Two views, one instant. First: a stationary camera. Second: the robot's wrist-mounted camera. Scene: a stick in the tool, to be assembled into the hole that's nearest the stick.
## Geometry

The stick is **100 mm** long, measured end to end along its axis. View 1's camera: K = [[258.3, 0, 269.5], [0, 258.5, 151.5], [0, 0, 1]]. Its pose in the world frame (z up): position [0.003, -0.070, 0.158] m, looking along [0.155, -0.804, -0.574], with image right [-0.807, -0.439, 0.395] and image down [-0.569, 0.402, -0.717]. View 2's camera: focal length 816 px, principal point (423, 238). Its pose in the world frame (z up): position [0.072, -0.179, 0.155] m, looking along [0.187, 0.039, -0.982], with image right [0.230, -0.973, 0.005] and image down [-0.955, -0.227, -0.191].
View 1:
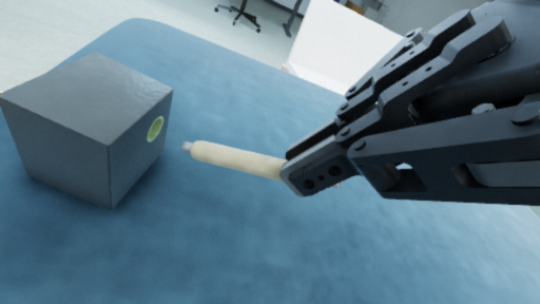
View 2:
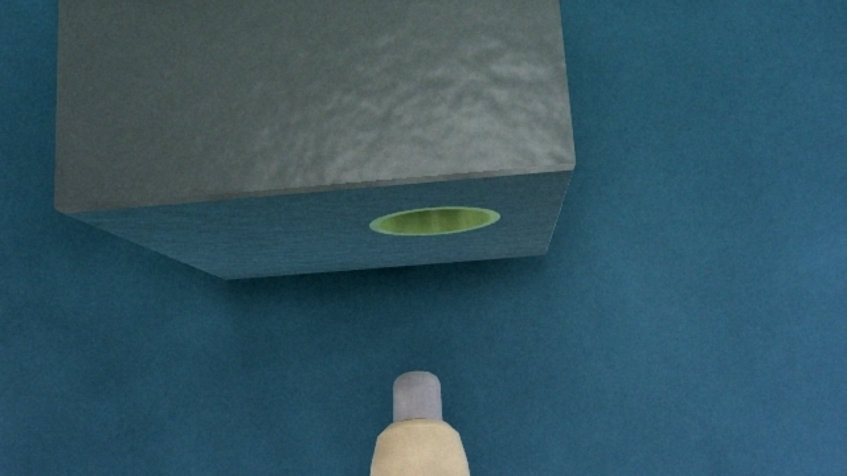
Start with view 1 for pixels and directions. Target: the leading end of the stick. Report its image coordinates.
(182, 146)

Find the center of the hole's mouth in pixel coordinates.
(155, 129)

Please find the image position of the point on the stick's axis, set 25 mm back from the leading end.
(220, 155)

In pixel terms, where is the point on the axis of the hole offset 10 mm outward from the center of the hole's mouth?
(170, 135)

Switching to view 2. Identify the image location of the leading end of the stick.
(416, 374)

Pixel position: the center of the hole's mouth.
(434, 222)

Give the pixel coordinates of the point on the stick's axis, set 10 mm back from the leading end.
(418, 450)

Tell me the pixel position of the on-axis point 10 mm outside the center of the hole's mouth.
(439, 294)

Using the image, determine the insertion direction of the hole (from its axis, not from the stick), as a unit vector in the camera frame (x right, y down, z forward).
[-0.06, -0.98, 0.19]

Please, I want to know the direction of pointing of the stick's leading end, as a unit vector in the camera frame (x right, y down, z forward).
[-0.03, -0.89, 0.46]

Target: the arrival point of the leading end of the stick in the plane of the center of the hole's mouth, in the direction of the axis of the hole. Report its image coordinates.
(407, 223)

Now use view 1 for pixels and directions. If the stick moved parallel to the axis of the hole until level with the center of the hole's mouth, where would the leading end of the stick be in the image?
(152, 131)

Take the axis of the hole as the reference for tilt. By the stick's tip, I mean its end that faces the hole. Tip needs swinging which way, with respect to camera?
Toward the camera.

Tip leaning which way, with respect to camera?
Away from the camera.

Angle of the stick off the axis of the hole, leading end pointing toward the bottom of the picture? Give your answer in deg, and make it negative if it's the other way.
11

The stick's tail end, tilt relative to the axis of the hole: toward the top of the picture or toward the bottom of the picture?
Up

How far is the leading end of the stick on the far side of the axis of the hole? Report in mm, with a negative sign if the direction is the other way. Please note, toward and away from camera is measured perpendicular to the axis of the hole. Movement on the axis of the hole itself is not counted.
-3

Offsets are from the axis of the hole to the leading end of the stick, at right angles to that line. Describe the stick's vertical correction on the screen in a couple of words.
Move it up

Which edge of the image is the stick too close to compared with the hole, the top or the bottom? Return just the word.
bottom

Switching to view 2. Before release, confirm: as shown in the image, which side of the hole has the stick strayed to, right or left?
Left

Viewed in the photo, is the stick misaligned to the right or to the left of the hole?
Left
